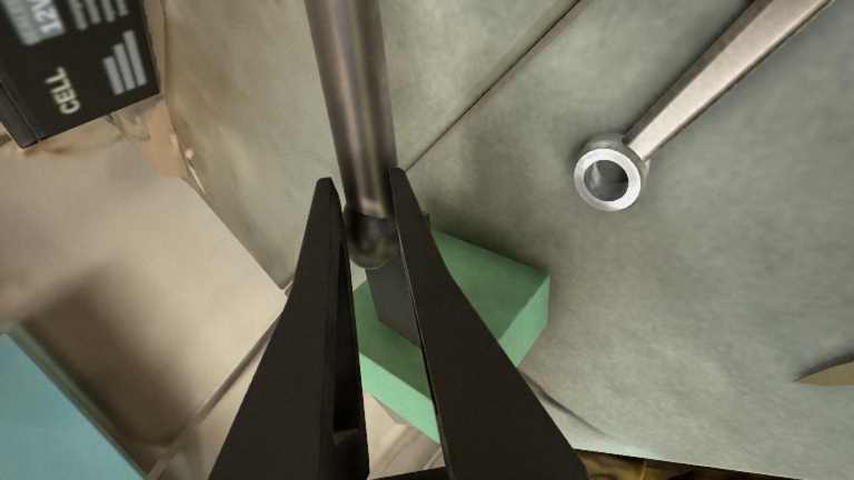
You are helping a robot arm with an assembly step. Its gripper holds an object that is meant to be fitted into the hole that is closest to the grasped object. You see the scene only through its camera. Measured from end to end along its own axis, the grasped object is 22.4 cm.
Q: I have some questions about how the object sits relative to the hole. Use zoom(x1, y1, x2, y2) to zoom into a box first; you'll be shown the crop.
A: zoom(230, 130, 580, 480)
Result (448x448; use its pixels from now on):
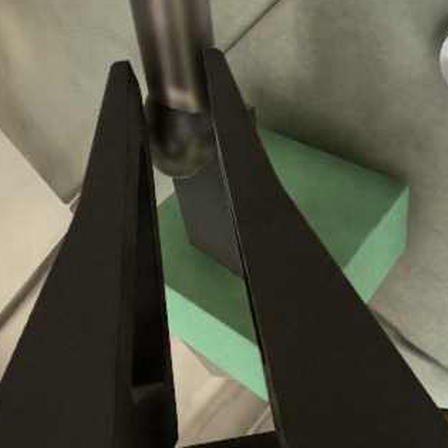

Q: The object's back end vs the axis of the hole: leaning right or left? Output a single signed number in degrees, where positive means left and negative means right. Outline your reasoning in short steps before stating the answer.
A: Leading end at (228, 267)
50 mm back along its center line: (204, 130)
If it were straight, that would be at (193, 134)
The difference has a component of 11.9 px right
At about 4.28 px/mm, that's 11.9 / 4.28 = 2.8 mm
Its back end leans asin(2.8 / 50) = 3° that way, so its leading end points left
=> -3

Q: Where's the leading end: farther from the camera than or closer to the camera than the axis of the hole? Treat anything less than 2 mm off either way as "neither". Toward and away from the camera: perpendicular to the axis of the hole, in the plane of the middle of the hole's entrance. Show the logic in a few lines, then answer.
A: Leading end at (228, 267), hole at (230, 263)
Gap along the axis ≈ 5.6 mm
Pushed straight in, it lands at (231, 278)
Its miss has a component of 15.7 px closer to the camera
Scale that way ≈ 2.66 px/mm
Offset = 15.7 / 2.66 = 5.9 mm
=> Closer
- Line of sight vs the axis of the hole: 39°
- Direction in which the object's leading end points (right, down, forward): [0.09, 0.78, 0.62]
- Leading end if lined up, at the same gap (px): (227, 251)
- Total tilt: 3°
